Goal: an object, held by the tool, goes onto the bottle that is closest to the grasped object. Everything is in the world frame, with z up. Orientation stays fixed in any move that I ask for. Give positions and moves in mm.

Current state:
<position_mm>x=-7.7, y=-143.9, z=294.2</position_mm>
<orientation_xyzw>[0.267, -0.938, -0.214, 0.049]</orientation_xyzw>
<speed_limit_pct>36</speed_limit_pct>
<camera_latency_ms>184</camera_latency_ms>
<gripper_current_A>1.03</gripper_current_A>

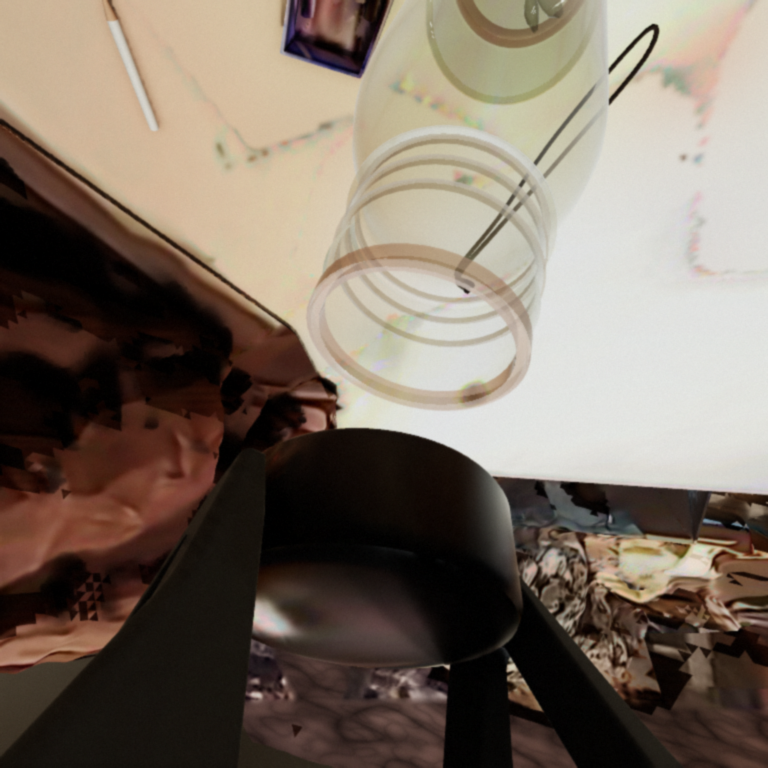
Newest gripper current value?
1.03 A
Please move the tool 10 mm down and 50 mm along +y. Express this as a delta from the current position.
x=0.0, y=50.0, z=-10.0
